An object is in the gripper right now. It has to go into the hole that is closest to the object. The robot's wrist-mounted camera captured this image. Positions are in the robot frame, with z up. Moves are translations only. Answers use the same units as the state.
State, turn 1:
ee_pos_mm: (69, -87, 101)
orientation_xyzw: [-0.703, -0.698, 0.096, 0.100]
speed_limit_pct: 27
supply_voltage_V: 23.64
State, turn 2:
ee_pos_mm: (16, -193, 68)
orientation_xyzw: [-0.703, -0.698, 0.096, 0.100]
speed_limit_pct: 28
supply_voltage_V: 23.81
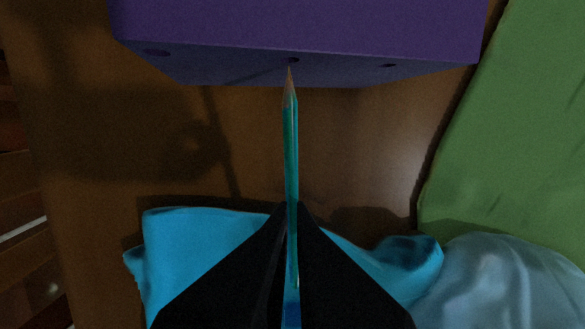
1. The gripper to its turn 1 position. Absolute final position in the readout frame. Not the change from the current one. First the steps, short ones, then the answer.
Now at (16, -193, 68)
Move by (53, 106, 33)
x: 16 + 53 = 69
y: -193 + 106 = -87
z: 68 + 33 = 101
Answer: (69, -87, 101)

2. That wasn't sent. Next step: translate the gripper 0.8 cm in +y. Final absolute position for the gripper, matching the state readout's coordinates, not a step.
(16, -185, 68)
